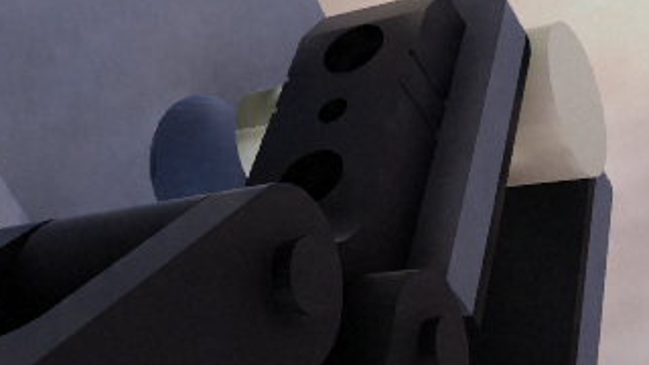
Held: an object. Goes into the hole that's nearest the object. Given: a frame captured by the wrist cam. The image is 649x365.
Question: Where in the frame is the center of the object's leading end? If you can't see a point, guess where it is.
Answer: (270, 150)

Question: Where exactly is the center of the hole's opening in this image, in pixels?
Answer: (209, 170)

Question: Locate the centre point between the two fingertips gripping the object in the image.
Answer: (464, 142)

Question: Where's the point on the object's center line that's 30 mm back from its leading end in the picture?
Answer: (500, 113)

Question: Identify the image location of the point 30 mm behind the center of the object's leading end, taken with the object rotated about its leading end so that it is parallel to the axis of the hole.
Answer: (468, 169)

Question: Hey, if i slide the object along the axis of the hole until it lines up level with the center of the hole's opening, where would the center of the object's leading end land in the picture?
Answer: (211, 144)

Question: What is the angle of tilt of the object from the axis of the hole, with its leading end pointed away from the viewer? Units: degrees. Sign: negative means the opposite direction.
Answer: -13

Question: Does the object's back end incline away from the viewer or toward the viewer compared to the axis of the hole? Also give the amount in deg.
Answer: away, 13°

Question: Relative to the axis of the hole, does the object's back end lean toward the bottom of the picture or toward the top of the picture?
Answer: up
